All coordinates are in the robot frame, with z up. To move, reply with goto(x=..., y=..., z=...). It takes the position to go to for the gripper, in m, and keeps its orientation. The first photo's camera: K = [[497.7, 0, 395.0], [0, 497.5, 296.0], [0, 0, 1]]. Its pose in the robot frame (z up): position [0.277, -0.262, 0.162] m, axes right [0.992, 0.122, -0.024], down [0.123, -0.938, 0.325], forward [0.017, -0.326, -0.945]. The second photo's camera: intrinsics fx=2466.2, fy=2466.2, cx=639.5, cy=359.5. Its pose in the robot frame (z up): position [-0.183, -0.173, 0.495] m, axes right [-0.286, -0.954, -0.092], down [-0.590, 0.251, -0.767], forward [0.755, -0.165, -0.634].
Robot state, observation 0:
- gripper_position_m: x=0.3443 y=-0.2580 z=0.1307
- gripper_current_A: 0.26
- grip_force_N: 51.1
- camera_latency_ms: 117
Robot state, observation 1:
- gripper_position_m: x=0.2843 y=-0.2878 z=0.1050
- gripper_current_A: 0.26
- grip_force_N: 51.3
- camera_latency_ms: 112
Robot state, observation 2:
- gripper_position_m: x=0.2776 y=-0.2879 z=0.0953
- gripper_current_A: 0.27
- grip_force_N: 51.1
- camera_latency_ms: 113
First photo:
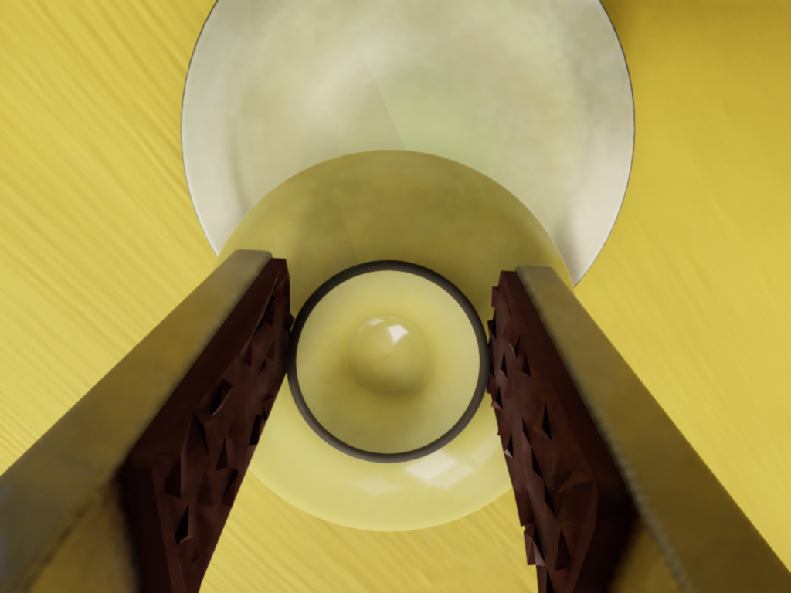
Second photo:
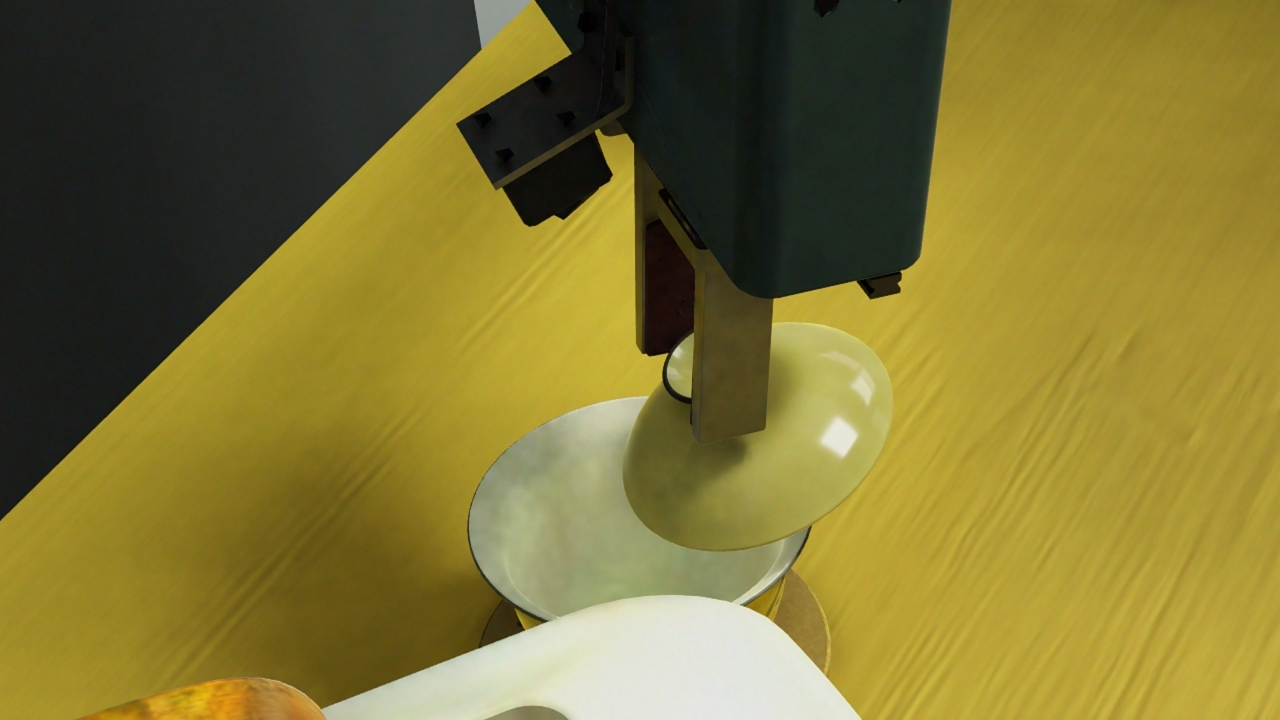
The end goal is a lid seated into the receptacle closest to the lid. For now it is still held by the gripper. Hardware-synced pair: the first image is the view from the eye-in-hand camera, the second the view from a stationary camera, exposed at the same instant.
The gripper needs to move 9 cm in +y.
goto(x=0.2776, y=-0.1979, z=0.0953)
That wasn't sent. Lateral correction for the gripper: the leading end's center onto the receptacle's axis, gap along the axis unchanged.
goto(x=0.2763, y=-0.2546, z=0.0953)
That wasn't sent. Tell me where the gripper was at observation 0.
x=0.3443 y=-0.2580 z=0.1307
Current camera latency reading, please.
113 ms
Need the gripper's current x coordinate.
0.2776
